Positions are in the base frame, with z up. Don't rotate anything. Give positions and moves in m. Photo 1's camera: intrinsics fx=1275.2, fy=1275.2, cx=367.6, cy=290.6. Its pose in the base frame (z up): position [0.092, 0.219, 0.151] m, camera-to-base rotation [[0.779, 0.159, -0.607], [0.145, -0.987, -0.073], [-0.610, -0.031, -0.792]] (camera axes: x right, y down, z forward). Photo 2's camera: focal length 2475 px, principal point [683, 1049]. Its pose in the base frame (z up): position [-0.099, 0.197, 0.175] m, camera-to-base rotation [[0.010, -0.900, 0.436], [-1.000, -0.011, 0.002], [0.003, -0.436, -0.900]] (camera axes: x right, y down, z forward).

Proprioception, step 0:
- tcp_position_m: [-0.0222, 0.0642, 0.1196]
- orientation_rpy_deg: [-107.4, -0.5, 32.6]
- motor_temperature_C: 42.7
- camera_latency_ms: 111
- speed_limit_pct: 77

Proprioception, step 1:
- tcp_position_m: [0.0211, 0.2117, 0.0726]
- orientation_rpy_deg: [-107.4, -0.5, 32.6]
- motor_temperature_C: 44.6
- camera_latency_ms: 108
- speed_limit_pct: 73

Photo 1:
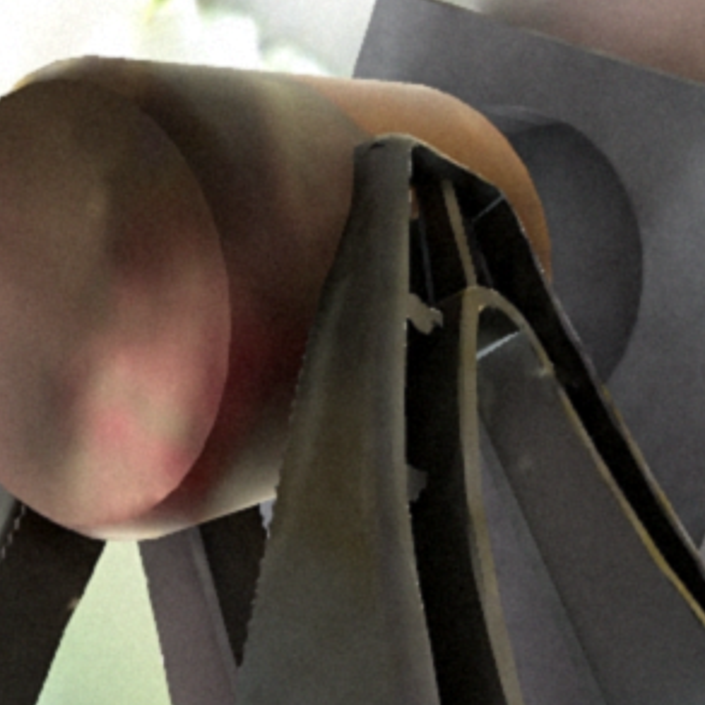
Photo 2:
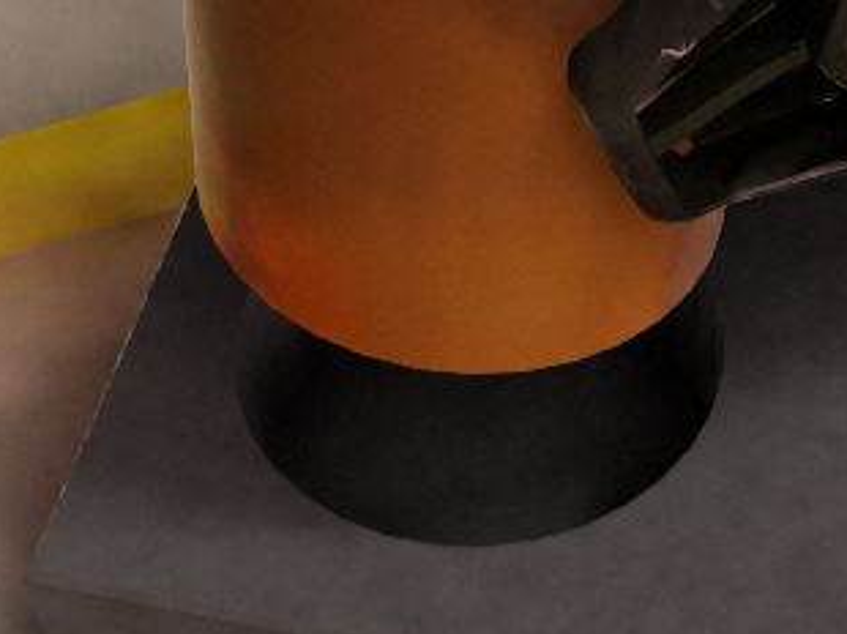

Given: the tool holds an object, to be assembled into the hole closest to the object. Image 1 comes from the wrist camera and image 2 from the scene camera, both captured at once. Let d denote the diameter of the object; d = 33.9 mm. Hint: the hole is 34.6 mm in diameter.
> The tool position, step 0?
[-0.0222, 0.0642, 0.1196]

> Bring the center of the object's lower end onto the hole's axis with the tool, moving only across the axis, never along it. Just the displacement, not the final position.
[0.0006, 0.0002, 0.0000]
